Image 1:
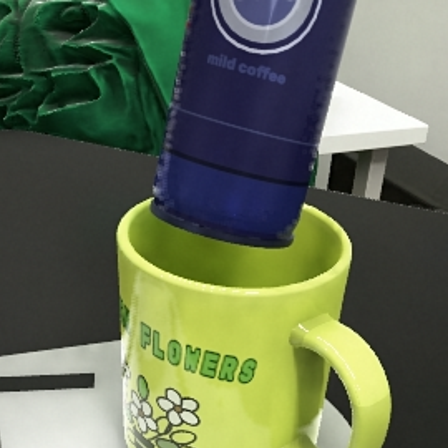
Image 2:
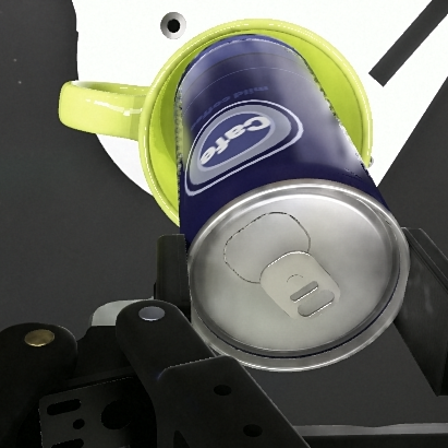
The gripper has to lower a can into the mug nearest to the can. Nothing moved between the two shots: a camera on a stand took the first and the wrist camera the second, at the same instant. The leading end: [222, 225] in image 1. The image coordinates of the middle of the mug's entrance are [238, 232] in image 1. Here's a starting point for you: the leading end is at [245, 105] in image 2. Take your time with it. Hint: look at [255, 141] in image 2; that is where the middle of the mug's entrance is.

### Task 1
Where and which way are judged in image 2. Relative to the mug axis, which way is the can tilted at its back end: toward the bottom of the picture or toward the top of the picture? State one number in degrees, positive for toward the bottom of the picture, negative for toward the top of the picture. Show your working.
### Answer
Leading end at [245, 105]
50 mm back along its center line: [264, 170]
If it were straight, that would be at [258, 120]
The difference has a component of 51.1 px toward the bottom of the picture
At about 3.54 px/mm, that's 51.1 / 3.54 = 14.4 mm
Its back end leans asin(14.4 / 50) = 17° that way, so its leading end points toward the top of the picture
=> 17
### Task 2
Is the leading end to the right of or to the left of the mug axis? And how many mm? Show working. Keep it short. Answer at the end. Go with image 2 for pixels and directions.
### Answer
Leading end at [245, 105], mug at [255, 141]
Gap along the axis ≈ 8.6 mm
Pushed straight in, it lands at [244, 103]
Its miss has a component of 12.3 px to the left
Scale that way ≈ 2.78 px/mm
Offset = 12.3 / 2.78 = 4.4 mm
=> left, 4.4 mm
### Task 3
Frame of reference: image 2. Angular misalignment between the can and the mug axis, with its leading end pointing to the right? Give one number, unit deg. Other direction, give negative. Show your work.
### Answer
Leading end at [245, 105]
50 mm back along its center line: [264, 170]
If it were straight, that would be at [258, 120]
The difference has a component of 7.8 px to the right
At about 3.54 px/mm, that's 7.8 / 3.54 = 2.2 mm
Its back end leans asin(2.2 / 50) = 3° that way, so its leading end points to the left
=> -3
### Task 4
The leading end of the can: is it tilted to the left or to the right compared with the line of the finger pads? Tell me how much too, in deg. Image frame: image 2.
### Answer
0°
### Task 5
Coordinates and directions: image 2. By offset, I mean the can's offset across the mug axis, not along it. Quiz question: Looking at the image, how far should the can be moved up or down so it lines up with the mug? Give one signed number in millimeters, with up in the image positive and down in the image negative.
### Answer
-13.5 mm
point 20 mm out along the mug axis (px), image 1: [241, 181]
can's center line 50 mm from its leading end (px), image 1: [256, 78]
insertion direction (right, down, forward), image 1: [-0.14, 0.85, 0.51]
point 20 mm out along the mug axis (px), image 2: [260, 149]
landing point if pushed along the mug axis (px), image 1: [221, 247]
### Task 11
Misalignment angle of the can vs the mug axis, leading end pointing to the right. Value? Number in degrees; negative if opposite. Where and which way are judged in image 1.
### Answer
-9
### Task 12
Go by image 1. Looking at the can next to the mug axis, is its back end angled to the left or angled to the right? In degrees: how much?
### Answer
right, 9°
